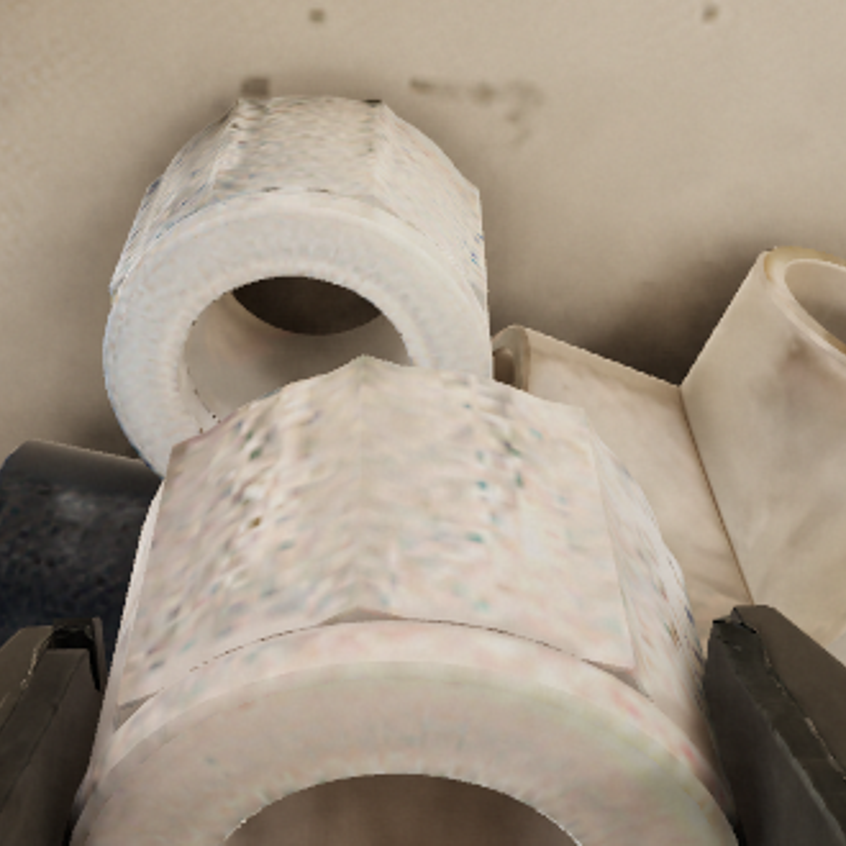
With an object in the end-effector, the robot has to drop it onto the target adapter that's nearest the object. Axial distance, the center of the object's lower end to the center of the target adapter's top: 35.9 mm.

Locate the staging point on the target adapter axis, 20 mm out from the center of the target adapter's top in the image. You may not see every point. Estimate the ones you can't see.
(276, 512)

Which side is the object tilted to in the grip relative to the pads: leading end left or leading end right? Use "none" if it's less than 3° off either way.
none

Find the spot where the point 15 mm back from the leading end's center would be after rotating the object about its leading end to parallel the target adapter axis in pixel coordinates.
(396, 749)

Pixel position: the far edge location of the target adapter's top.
(284, 538)

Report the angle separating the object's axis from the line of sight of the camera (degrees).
42

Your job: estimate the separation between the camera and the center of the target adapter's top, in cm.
14.5 cm

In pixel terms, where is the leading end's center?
(399, 584)

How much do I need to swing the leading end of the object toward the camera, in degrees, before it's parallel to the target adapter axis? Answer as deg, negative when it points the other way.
-1

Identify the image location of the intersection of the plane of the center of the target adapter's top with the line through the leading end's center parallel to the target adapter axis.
(403, 322)

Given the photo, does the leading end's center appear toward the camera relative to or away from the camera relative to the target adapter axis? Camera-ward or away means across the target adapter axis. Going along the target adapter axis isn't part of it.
toward

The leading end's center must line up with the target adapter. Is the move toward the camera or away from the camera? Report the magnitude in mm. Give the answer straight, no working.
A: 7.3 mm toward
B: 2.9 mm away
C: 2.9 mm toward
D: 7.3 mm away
D

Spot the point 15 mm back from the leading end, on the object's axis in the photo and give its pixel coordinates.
(400, 753)

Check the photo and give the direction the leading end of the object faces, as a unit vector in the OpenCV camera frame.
[0.05, -0.41, 0.91]

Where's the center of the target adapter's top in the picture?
(294, 379)

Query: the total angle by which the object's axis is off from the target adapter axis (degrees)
2
